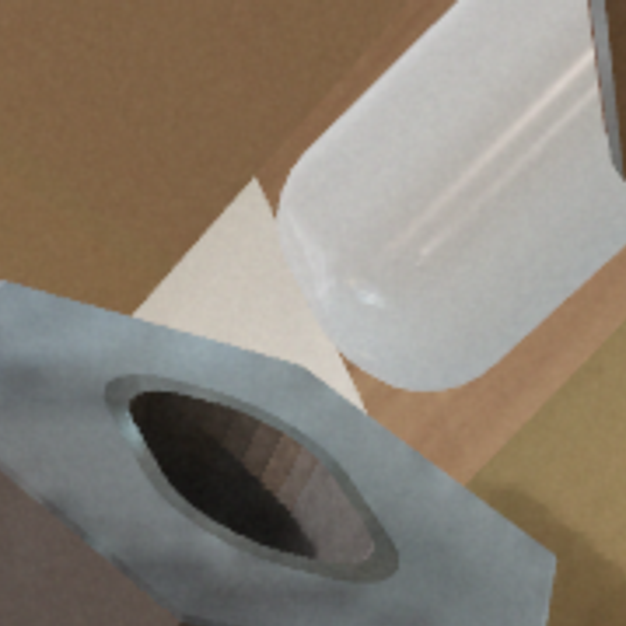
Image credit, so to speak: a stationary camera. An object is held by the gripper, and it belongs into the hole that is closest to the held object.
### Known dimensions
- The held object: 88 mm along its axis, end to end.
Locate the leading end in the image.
(329, 322)

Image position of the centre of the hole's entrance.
(249, 474)

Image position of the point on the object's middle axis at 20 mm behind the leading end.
(459, 199)

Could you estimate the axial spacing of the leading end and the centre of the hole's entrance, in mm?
20.8 mm

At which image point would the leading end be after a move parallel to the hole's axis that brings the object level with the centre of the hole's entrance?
(250, 475)

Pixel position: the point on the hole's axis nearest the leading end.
(328, 322)

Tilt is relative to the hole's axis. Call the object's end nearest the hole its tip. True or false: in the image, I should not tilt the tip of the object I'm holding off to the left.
True
